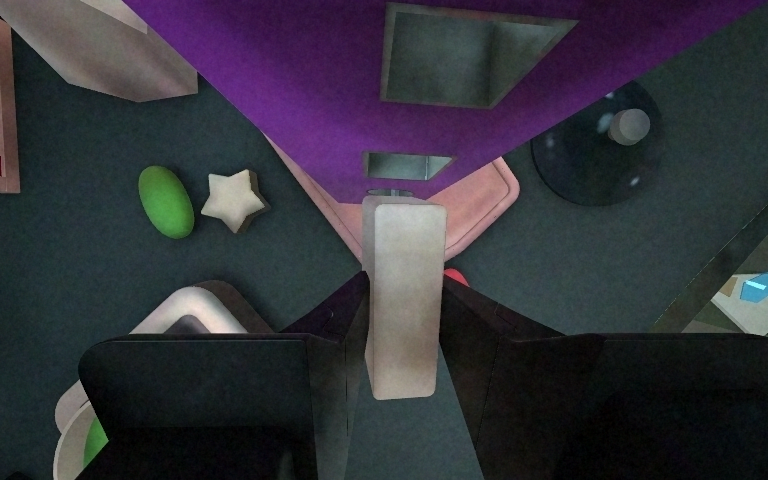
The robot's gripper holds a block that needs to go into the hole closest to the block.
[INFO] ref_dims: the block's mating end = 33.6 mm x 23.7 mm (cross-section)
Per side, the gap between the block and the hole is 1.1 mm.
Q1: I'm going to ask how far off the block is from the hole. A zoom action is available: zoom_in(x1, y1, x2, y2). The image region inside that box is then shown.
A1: zoom_in(120, 50, 550, 480)
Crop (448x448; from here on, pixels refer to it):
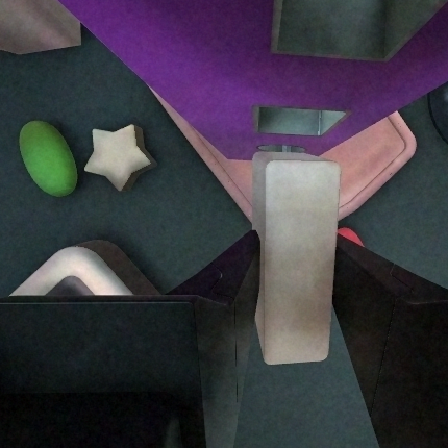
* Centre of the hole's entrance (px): [294, 124]
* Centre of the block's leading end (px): [291, 154]
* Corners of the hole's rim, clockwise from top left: [256, 106], [347, 112], [320, 136], [257, 132]
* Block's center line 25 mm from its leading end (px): [288, 223]
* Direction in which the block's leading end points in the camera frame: [0.03, -0.97, -0.24]
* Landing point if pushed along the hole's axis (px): [293, 122]
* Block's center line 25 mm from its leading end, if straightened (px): [287, 227]

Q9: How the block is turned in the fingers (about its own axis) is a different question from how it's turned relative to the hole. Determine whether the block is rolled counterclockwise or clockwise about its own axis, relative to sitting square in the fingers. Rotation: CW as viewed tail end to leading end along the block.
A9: Clockwise

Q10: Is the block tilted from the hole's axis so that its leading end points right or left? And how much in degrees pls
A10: 1° left

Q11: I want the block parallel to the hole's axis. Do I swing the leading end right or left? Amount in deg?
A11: 1° right

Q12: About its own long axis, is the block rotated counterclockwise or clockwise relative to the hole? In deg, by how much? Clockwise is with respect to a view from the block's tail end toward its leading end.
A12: 9° clockwise

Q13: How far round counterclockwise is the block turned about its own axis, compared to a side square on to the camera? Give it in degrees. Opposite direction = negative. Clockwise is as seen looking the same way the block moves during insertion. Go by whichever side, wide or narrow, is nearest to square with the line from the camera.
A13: -15

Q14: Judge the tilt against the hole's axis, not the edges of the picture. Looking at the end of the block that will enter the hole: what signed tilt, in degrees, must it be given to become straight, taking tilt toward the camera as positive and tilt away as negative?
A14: -12°
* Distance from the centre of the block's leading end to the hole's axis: 2 mm
